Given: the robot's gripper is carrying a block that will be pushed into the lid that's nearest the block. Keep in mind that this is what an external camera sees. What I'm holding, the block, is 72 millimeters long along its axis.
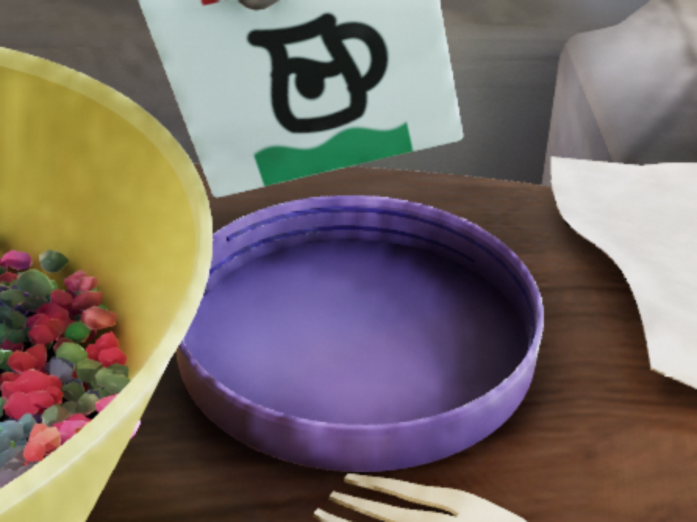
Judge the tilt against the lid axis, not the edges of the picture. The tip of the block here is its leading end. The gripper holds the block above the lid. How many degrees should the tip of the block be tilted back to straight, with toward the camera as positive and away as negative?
+3°

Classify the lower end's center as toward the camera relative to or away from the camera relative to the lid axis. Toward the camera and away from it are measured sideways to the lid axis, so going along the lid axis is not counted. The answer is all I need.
Toward

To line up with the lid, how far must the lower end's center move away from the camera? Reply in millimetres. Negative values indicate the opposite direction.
+7.2

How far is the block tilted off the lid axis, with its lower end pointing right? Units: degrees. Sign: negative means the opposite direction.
+13

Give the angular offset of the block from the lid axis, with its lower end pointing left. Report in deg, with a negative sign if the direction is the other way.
-13

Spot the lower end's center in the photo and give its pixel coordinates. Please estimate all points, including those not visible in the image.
x=326, y=105

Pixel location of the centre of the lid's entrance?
x=359, y=297

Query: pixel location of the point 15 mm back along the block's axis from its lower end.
x=309, y=42

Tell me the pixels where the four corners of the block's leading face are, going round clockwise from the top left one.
x=206, y=74, x=424, y=23, x=464, y=141, x=211, y=201

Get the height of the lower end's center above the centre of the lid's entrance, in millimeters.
57.9

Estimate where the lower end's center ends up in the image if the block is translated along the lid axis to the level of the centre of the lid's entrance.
x=328, y=315

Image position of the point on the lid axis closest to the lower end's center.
x=362, y=90

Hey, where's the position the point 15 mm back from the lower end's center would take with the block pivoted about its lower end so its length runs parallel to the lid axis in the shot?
x=326, y=39
